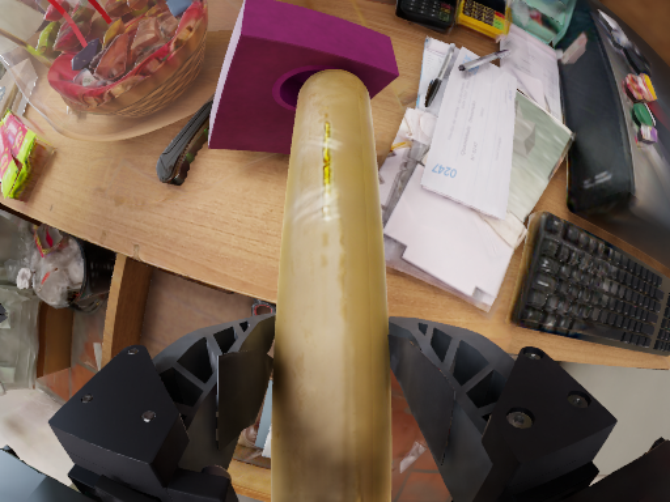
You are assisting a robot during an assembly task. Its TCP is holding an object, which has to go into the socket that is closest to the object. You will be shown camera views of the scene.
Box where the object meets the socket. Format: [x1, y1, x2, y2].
[140, 30, 480, 370]
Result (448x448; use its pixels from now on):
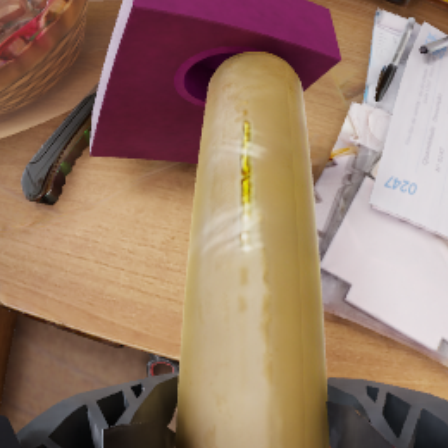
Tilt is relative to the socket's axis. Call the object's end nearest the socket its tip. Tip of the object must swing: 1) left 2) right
1
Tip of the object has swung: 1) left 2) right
2
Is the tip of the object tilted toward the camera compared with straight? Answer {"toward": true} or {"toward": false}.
{"toward": false}
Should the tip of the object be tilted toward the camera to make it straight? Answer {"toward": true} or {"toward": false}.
{"toward": true}
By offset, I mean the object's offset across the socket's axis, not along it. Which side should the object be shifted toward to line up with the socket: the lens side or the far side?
the far side
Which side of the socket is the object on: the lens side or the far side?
the lens side
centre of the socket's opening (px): (229,80)
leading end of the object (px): (255,86)
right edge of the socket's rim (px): (276,77)
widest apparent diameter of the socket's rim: 93 px
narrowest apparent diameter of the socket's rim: 51 px
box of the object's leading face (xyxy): [211, 51, 298, 118]
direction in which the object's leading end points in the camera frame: [0.00, -0.92, 0.40]
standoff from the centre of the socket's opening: 9 mm
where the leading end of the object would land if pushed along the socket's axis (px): (253,72)
